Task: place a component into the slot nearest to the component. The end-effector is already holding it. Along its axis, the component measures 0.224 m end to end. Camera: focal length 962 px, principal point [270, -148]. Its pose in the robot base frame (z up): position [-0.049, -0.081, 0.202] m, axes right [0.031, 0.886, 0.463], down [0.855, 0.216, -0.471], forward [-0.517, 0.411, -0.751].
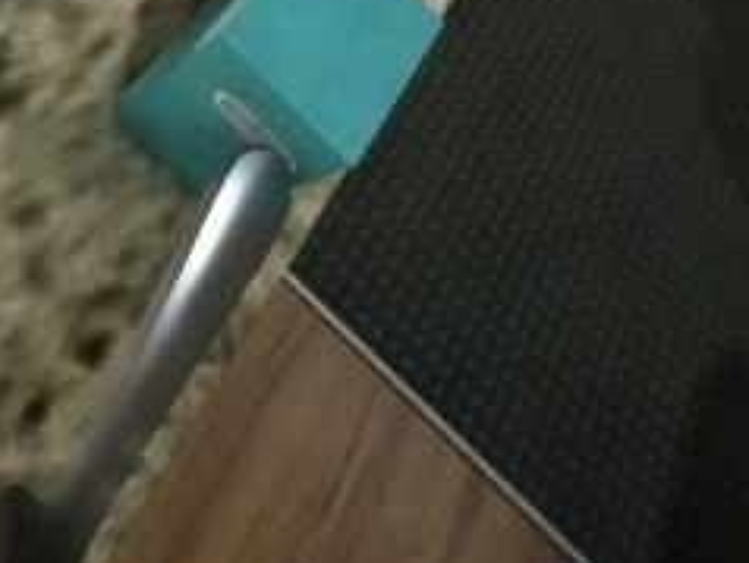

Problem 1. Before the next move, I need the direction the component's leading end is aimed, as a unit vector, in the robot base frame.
[-0.76, 0.60, -0.24]
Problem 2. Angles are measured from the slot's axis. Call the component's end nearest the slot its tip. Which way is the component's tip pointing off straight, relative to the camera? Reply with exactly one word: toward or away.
away
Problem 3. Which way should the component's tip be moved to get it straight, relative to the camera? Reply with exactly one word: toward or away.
toward
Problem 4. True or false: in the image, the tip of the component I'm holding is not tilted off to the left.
False
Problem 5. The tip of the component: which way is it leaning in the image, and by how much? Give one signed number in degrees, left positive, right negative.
3°
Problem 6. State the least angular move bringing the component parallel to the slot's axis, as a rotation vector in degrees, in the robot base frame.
[9, 11, 0]
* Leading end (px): [275, 153]
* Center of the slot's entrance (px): [254, 131]
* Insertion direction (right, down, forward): [0.52, -0.54, 0.66]
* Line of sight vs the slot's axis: 62°
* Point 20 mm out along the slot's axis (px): [204, 199]
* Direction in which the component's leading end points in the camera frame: [0.40, -0.41, 0.82]
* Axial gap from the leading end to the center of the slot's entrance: 1.2 mm
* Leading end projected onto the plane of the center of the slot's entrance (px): [278, 149]
